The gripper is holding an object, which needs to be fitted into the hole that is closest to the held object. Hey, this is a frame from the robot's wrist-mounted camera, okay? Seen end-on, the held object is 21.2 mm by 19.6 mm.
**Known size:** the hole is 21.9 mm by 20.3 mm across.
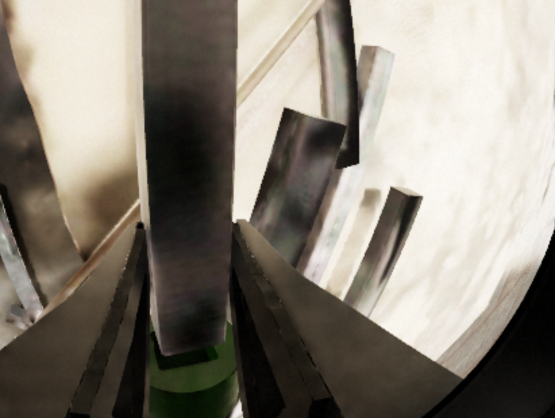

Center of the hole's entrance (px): [182, 345]
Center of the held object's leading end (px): [186, 329]
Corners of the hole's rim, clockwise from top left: [149, 331], [203, 322], [219, 358], [159, 370]
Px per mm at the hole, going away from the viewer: 1.9
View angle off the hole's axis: 39.8°
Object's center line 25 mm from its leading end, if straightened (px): [184, 275]
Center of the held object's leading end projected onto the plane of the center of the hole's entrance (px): [187, 354]
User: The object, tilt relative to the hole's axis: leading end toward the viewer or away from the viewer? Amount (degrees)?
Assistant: 1.1° away
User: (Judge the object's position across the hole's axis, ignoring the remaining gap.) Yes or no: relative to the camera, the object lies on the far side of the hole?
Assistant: No
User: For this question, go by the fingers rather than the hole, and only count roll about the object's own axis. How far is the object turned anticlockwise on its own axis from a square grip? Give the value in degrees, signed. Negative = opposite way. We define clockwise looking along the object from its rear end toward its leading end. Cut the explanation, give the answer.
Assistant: 13.8
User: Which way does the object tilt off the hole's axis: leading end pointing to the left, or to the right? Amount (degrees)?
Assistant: 0.4° left
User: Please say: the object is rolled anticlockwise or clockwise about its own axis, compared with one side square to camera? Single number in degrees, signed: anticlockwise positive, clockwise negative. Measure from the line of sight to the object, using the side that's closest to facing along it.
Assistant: 14.3
